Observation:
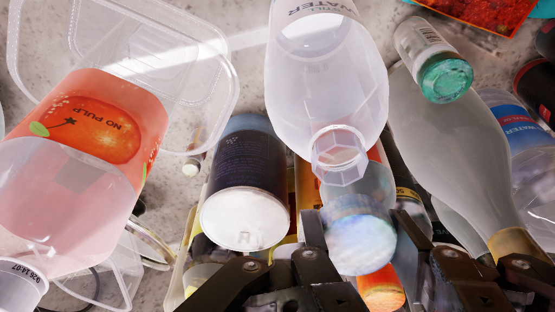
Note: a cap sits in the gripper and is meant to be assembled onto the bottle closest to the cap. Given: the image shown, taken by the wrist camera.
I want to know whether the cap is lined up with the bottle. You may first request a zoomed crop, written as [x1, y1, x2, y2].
[290, 70, 490, 270]
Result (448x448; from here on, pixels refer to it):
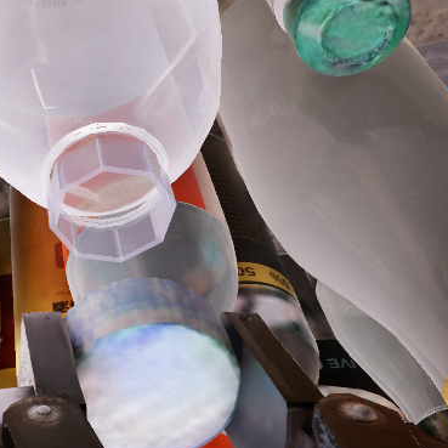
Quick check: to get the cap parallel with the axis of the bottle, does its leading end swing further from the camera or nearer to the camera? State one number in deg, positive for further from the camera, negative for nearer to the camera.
-10
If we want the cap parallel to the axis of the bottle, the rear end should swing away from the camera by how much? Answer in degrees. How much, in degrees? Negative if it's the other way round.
10
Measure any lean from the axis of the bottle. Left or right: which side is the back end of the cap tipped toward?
Right
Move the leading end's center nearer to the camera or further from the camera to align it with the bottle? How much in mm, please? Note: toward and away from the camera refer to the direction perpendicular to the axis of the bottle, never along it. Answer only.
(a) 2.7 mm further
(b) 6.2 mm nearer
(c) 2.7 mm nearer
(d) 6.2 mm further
b
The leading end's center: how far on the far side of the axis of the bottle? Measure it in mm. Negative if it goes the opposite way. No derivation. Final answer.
6.2
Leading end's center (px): (137, 348)
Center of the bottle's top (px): (112, 216)
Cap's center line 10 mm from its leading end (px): (147, 382)
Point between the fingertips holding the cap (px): (136, 359)
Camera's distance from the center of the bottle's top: 19.1 cm
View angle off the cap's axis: 39°
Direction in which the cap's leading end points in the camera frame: [0.00, -0.46, 0.89]
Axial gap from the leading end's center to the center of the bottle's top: 33.1 mm
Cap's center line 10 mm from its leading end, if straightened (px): (145, 389)
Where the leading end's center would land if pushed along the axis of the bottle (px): (115, 237)
